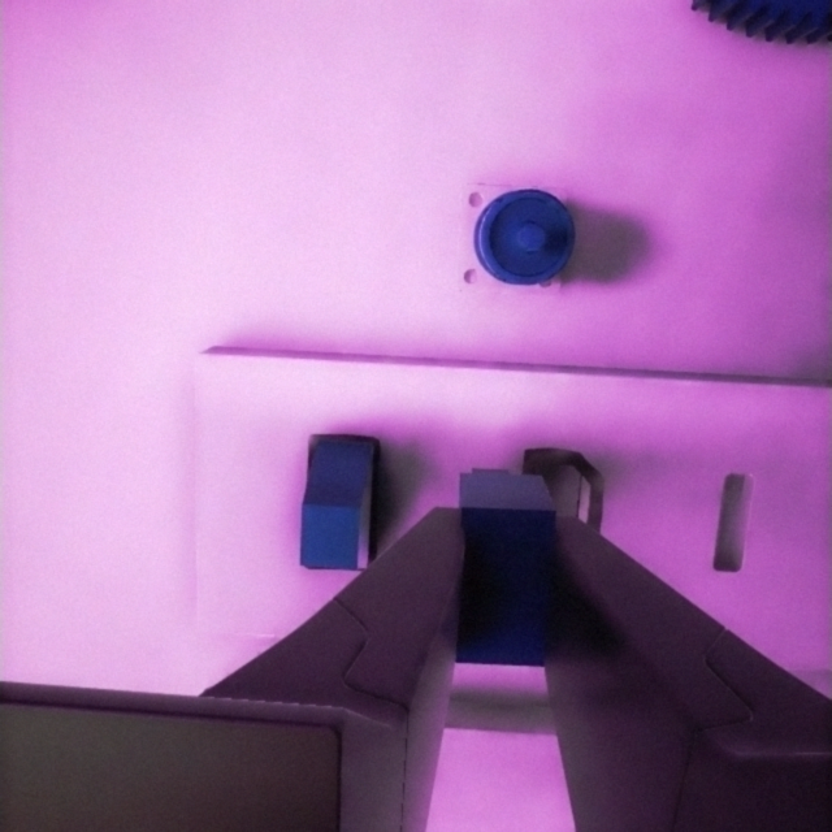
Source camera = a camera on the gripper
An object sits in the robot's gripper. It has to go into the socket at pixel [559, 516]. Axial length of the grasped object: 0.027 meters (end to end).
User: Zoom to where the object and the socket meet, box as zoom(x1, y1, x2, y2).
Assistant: zoom(350, 370, 630, 650)
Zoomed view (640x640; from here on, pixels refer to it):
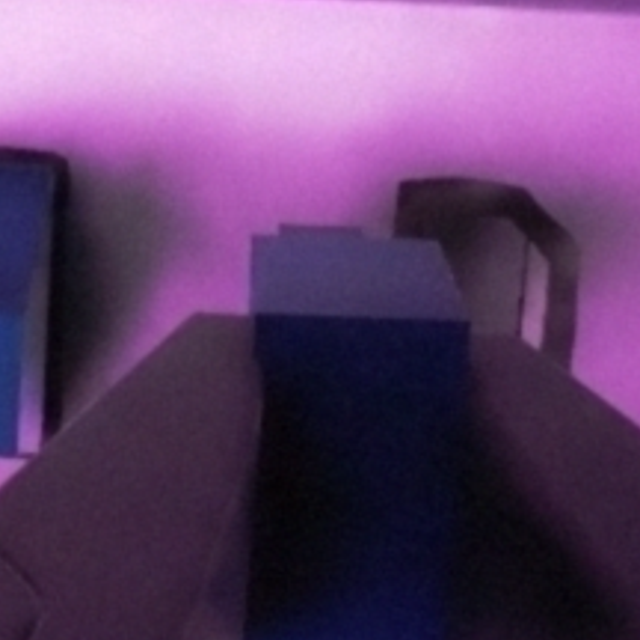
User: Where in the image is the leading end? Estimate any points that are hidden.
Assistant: (328, 341)
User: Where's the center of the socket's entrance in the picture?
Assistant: (478, 335)
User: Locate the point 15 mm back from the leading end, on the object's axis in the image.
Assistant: (341, 421)
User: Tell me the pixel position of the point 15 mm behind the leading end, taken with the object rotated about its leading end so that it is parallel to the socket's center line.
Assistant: (343, 424)
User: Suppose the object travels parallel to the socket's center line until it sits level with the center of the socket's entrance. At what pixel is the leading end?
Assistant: (322, 305)
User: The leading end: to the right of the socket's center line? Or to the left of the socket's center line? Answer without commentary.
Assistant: left
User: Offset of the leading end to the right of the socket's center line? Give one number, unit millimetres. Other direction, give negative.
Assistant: -10
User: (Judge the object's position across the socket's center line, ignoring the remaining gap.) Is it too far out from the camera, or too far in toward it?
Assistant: Too far in toward the camera, 6 mm.
